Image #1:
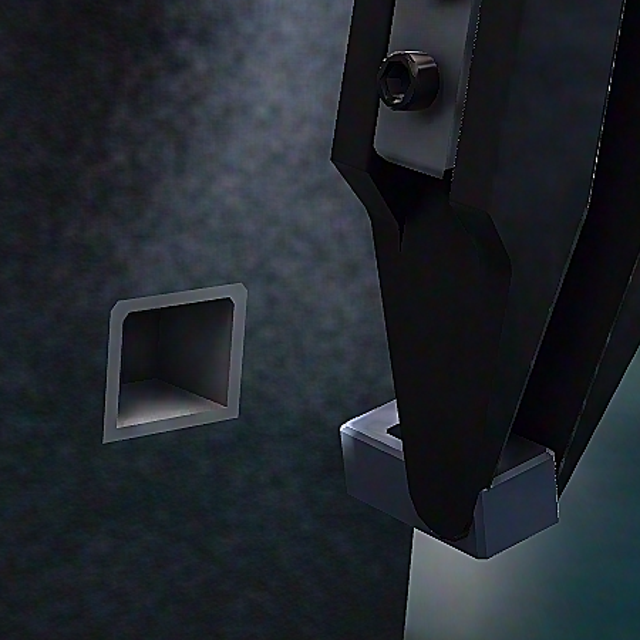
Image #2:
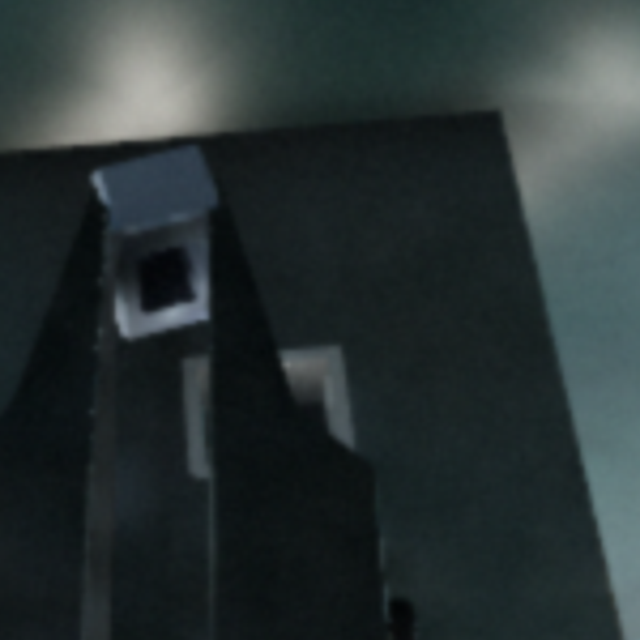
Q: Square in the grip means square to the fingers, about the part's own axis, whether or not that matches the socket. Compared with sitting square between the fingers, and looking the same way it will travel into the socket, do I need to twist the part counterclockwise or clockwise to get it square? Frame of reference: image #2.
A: clockwise

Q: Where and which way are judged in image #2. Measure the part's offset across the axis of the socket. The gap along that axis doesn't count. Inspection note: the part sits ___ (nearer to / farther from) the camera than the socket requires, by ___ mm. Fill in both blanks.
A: Farther from, 4 mm

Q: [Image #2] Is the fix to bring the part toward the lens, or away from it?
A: Toward the lens, 4 mm.

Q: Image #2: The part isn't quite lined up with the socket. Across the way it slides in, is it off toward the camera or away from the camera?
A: away

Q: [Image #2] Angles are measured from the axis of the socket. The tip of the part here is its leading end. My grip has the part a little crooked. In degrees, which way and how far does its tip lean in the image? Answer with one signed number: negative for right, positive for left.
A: 3°

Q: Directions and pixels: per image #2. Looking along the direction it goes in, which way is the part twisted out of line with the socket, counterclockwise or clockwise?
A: It's twisted 14° counterclockwise out of line.

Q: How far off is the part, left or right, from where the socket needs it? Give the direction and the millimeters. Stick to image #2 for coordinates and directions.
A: 10 mm left

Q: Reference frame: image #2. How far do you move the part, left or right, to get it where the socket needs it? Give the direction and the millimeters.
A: 10 mm right
